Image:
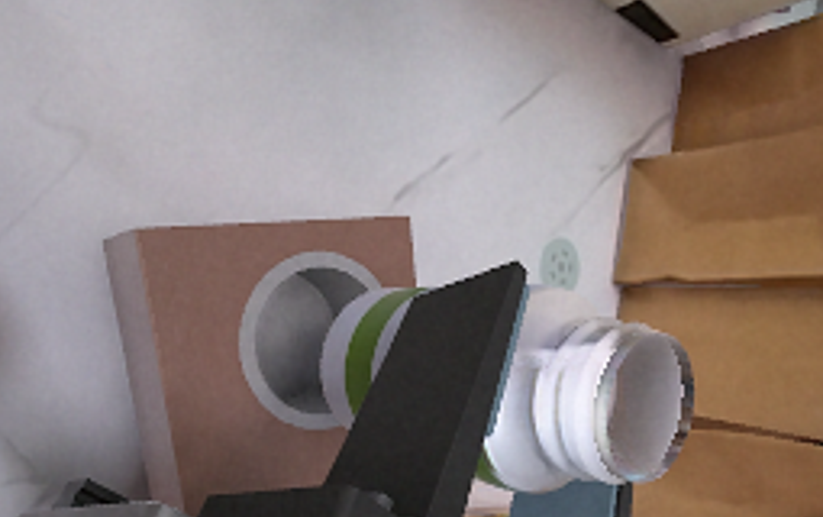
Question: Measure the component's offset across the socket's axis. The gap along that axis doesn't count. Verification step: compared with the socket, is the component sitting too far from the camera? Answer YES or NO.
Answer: YES
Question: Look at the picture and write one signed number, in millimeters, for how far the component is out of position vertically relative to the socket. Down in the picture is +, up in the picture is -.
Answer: +5.0 mm
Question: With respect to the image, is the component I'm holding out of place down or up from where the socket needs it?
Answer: down
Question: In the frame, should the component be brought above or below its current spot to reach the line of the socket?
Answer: Above
